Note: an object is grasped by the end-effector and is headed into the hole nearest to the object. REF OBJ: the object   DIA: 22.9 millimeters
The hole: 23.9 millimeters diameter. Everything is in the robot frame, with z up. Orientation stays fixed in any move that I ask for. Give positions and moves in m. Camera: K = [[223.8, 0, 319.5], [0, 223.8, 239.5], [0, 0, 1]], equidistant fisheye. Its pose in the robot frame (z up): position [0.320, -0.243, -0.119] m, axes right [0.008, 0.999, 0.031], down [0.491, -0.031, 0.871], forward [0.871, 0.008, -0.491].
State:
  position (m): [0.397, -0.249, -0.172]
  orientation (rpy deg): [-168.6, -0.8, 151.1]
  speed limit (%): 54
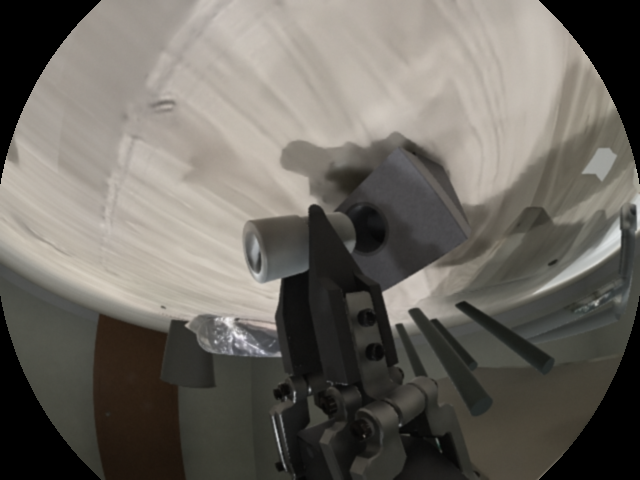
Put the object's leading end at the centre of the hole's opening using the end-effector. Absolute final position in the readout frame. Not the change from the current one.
[0.404, -0.236, -0.179]
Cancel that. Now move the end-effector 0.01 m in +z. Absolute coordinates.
[0.397, -0.249, -0.162]
